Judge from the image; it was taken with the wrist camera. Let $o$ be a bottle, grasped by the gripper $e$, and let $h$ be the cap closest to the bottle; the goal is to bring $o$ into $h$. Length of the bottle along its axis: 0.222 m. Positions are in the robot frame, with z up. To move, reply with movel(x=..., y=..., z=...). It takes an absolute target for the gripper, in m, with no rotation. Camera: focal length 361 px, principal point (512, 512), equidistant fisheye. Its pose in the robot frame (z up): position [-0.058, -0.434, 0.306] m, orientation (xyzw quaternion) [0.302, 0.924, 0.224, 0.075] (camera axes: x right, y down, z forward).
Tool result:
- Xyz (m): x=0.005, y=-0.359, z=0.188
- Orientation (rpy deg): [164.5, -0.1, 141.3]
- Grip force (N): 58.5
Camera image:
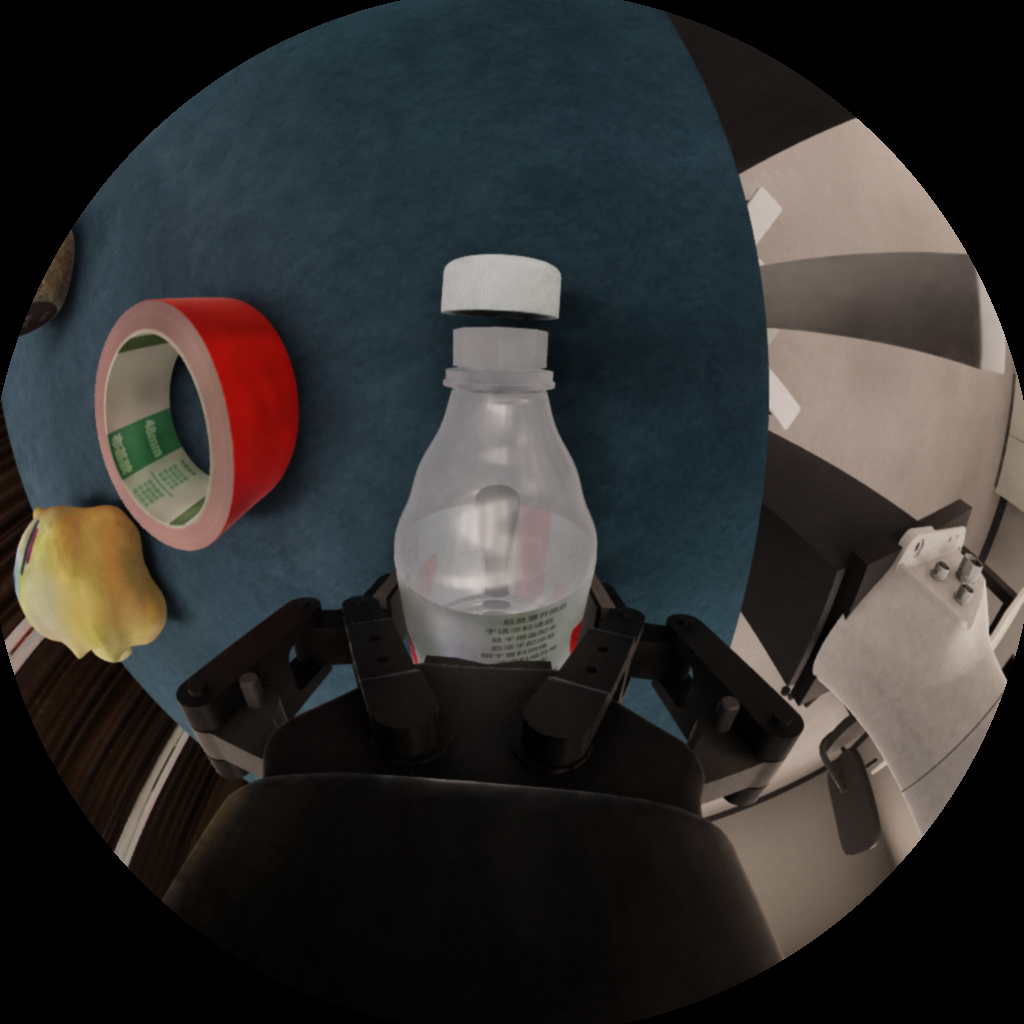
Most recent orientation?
[164.5, -0.1, 141.3]
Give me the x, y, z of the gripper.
x=0.005, y=-0.359, z=0.188
